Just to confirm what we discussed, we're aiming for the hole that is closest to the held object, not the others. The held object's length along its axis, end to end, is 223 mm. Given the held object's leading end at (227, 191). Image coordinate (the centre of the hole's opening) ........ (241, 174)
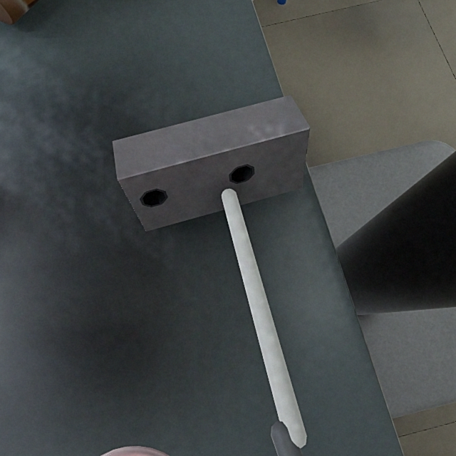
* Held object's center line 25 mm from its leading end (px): (245, 241)
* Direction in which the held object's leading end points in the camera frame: [-0.27, -0.79, 0.55]
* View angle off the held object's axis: 51 degrees
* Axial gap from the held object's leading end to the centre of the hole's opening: 2.9 mm
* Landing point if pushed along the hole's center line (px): (225, 185)
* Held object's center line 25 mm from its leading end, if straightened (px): (245, 241)
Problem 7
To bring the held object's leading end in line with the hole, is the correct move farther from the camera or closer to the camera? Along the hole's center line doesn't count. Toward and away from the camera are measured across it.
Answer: Closer
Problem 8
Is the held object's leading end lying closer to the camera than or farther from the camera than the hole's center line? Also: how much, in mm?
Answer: 2.9 mm farther
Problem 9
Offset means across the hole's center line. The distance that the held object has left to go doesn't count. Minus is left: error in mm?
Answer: -7.9 mm
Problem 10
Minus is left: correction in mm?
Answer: 7.9 mm
